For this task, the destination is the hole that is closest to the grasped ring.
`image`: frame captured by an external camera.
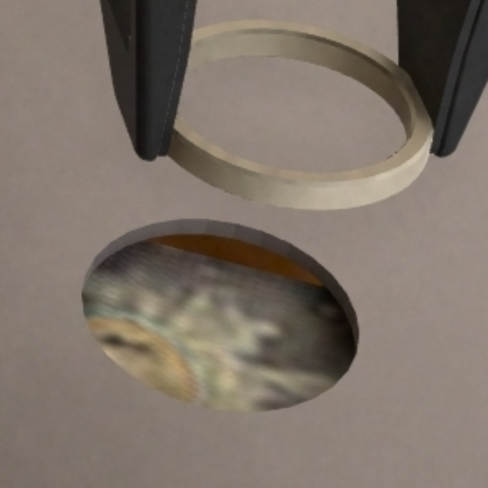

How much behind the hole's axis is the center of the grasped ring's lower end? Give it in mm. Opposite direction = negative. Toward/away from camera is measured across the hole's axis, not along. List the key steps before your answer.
Lower end at (285, 126), hole at (220, 314)
Gap along the axis ≈ 29.4 mm
Pushed straight in, it lands at (233, 331)
Its miss has a component of 13.5 px toward the viewer
Scale that way ≈ 6.11 px/mm
Offset = 13.5 / 6.11 = 2.2 mm
So: -2.2

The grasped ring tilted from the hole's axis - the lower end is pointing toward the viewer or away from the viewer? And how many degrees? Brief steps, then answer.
If it were straight, the grasped ring would be seen about 51° from end-on
It's seen about 57° from end-on
Its upper end leans 57 - 51 = 6° away from the viewer, so its lower end points toward the viewer
So: toward, 6°

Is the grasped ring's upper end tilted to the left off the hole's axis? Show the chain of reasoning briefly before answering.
Lower end at (285, 126)
10 mm back along its center line: (302, 46)
If it were straight, that would be at (304, 53)
The difference has a component of 3.8 px to the left
At about 9.68 px/mm, that's 3.8 / 9.68 = 0.4 mm
Its upper end leans asin(0.4 / 10) = 2° that way, so its lower end points to the right
So: yes

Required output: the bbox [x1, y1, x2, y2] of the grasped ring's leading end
[142, 44, 428, 210]

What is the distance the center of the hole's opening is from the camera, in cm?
62.1 cm

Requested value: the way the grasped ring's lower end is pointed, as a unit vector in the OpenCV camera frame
[-0.14, 0.80, 0.59]
